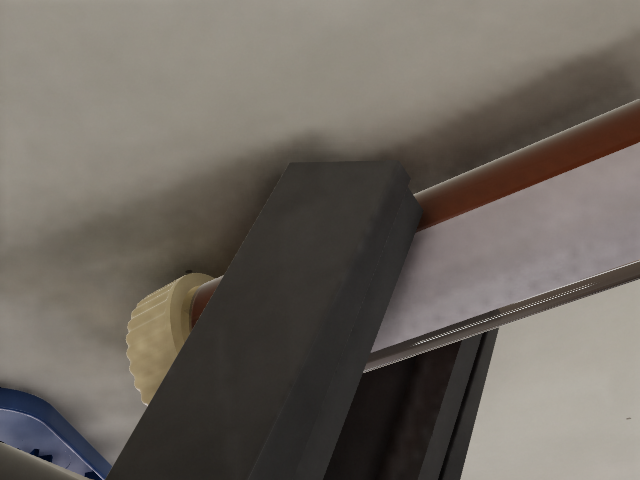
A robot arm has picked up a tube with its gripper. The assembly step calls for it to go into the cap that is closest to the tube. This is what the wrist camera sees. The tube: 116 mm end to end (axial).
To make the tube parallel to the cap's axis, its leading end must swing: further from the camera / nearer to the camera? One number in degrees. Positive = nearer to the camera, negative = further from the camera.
1

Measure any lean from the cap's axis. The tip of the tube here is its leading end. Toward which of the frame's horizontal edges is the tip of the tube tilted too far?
Toward the top edge

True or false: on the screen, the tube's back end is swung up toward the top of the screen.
False
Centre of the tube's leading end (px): [230, 345]
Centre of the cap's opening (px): [225, 348]
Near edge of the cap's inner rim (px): [190, 364]
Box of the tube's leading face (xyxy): [188, 282, 267, 411]
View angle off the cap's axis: 61°
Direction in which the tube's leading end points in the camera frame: [-0.87, 0.36, 0.34]
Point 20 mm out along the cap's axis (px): [307, 310]
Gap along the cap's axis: 0.2 cm
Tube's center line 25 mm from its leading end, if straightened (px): [335, 296]
